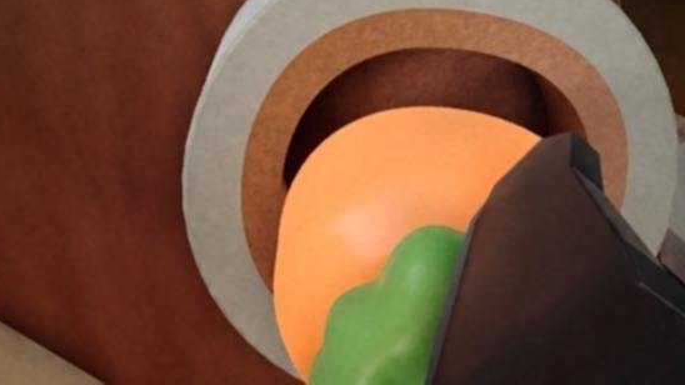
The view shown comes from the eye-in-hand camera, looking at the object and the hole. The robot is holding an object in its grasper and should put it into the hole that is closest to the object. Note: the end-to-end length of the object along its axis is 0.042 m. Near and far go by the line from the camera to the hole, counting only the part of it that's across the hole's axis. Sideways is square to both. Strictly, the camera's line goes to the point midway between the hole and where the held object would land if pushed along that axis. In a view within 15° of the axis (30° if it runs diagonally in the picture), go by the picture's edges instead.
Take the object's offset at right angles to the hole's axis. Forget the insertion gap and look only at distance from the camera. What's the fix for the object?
Move it toward the camera.

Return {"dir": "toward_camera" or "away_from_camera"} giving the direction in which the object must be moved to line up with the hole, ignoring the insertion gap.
{"dir": "toward_camera"}

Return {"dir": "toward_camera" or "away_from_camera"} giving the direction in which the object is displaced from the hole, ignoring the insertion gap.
{"dir": "away_from_camera"}

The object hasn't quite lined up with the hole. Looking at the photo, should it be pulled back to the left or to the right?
It should be pulled back to the right.

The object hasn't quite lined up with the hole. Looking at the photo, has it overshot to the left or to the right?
It has overshot to the left.

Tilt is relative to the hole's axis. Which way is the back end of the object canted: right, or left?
It's canted left.
